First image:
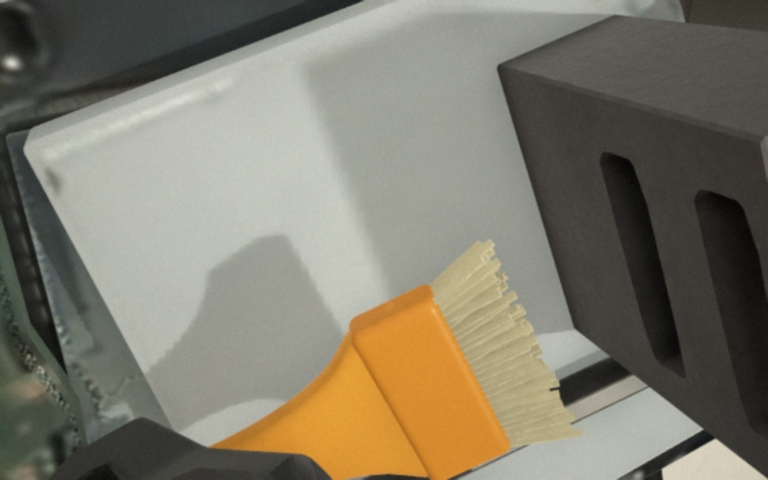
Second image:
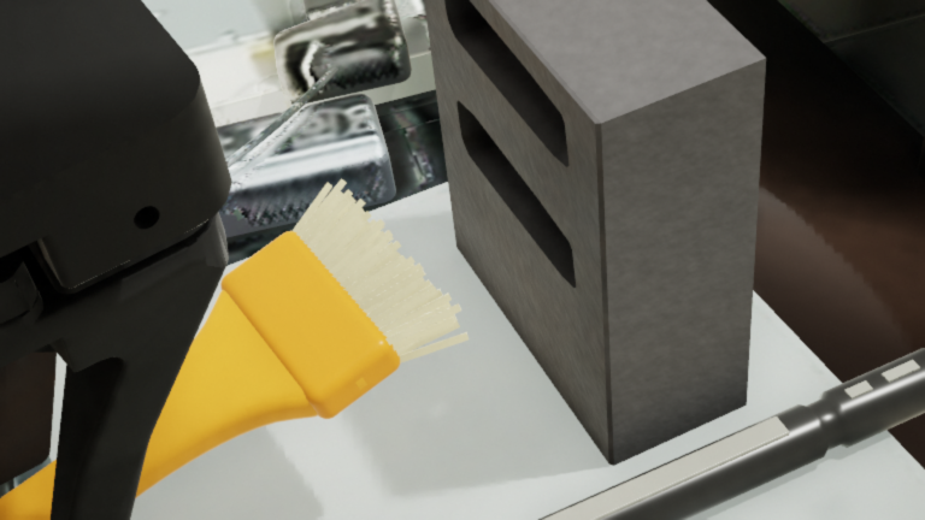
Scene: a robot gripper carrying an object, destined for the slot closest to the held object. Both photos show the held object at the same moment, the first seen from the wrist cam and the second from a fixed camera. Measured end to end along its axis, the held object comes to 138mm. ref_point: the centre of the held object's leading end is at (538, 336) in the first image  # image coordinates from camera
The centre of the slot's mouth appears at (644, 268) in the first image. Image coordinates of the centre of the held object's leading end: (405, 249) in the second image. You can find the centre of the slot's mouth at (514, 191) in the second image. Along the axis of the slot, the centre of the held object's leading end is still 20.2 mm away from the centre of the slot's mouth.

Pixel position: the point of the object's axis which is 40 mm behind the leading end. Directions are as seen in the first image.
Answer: (312, 440)
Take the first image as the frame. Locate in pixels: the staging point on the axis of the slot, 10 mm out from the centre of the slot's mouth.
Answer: (590, 294)
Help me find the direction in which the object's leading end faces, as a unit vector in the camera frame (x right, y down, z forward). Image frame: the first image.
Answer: [0.90, -0.43, -0.10]
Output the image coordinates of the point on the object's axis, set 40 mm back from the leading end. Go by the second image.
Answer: (192, 405)
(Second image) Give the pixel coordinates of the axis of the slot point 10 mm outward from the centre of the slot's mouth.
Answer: (457, 213)
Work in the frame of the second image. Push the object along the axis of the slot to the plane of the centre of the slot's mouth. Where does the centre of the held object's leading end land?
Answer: (522, 202)
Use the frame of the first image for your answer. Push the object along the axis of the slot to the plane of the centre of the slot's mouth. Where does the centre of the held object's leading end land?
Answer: (648, 283)
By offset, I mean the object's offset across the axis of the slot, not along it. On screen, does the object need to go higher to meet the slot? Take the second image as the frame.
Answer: Yes
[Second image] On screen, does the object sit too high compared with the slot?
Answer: No
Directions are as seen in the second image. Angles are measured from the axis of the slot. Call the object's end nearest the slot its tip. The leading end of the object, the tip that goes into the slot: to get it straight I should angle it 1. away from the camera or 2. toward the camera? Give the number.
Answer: 1
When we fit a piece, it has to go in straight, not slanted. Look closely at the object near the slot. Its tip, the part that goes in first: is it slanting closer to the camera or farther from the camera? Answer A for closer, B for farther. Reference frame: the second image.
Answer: A
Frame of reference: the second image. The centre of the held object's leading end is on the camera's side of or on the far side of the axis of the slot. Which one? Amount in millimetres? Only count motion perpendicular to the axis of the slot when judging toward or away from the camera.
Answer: Camera's side, 2 mm
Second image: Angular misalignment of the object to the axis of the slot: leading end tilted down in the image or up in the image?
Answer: Up
